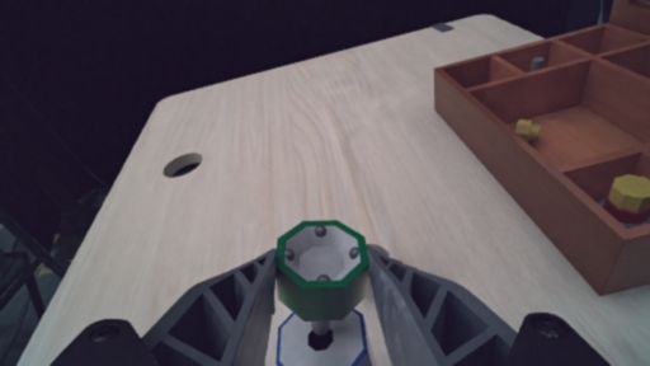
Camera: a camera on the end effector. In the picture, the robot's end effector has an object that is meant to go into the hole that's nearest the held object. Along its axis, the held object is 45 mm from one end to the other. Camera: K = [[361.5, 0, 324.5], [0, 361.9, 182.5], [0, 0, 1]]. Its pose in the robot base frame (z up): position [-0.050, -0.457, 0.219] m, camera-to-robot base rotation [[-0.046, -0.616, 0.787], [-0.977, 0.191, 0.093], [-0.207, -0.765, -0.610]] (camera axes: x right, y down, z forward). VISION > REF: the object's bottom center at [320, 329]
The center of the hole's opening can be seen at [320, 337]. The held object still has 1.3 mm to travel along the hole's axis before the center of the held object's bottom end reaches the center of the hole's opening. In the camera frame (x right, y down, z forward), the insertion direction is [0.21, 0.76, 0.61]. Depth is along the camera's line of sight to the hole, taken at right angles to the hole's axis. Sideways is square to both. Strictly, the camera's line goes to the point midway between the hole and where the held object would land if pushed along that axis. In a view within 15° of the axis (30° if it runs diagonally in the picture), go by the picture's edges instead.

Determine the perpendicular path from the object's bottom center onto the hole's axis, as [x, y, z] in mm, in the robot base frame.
[-2.9, 0.3, 0.0]
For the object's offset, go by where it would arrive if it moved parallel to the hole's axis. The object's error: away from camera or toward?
Away from the camera.
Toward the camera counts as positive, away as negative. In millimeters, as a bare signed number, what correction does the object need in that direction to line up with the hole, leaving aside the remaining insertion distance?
2.6
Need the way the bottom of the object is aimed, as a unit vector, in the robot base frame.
[-0.04, 0.23, -0.97]
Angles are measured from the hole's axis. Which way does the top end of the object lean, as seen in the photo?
Right
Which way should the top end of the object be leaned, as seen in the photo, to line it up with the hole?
Left
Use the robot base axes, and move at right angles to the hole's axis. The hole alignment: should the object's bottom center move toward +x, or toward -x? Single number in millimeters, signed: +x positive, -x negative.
-2.9
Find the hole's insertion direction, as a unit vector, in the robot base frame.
[0.00, 0.00, -1.00]
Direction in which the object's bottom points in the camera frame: [-0.02, 0.81, 0.58]
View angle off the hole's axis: 31°
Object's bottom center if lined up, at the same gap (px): [319, 336]
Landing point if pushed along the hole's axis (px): [321, 331]
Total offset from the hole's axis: 2.9 mm
